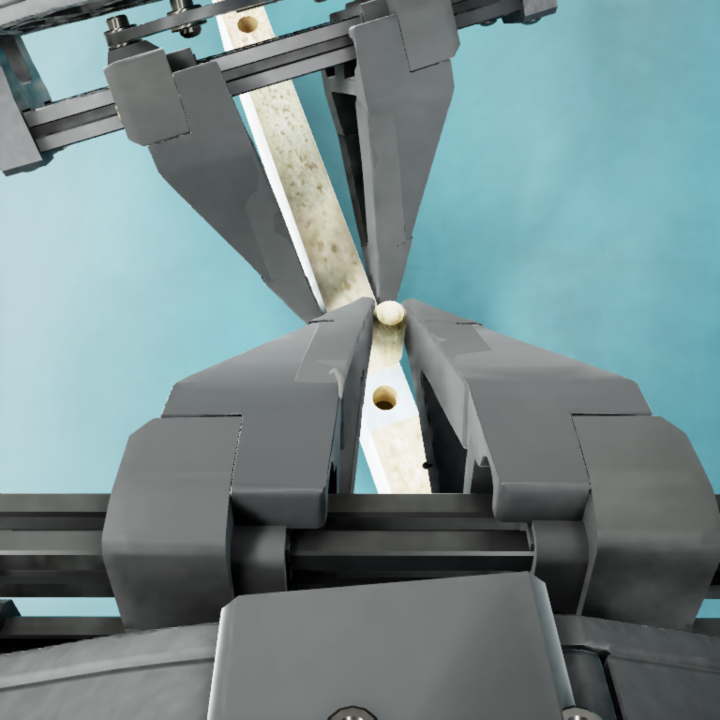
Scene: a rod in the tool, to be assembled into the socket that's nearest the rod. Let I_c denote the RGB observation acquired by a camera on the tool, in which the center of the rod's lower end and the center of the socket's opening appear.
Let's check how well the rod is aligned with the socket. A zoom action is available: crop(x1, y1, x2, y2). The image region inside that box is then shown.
crop(300, 270, 470, 440)
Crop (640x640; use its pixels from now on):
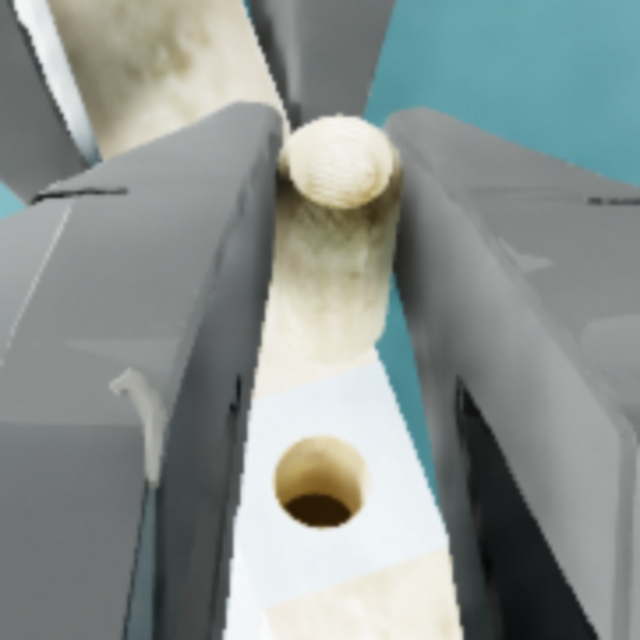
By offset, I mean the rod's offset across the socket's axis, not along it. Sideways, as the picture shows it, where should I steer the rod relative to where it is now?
Further right
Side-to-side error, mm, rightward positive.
-1 mm
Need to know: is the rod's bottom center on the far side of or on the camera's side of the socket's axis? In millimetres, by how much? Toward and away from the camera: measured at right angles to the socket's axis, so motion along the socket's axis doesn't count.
2 mm to the far side
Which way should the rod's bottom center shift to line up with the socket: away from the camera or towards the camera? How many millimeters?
2 mm towards
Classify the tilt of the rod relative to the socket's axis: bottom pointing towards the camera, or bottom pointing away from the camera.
Towards
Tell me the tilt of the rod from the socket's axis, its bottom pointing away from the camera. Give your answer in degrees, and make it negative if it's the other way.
-3.9
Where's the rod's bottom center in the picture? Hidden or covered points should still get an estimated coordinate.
(327, 321)
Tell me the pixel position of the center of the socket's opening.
(321, 481)
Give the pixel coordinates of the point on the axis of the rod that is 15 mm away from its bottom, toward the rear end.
(335, 229)
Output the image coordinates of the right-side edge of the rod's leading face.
(384, 326)
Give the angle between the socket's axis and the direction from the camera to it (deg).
16.2
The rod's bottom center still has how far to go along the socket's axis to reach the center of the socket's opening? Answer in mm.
32 mm
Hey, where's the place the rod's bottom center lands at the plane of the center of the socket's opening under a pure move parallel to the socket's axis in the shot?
(316, 453)
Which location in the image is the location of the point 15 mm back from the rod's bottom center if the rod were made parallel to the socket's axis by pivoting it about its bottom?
(334, 244)
